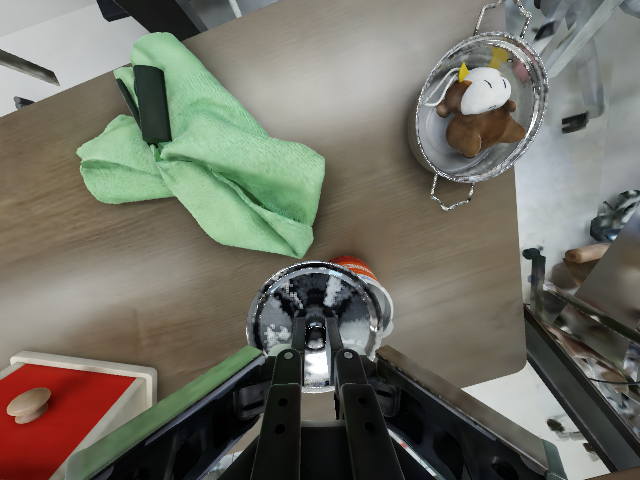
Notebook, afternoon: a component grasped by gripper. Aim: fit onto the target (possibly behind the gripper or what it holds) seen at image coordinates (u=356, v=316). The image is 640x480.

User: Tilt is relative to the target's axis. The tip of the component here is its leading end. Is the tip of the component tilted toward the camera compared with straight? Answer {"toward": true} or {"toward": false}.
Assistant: {"toward": false}
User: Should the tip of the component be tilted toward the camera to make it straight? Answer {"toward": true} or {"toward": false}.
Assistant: {"toward": true}
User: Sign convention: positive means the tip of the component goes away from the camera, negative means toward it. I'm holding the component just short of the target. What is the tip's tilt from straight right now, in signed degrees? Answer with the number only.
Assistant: 12
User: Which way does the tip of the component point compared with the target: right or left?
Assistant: Left
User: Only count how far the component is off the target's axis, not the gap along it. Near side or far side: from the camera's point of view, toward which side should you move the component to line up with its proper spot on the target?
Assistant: Far side
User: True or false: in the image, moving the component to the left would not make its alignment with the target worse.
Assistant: False
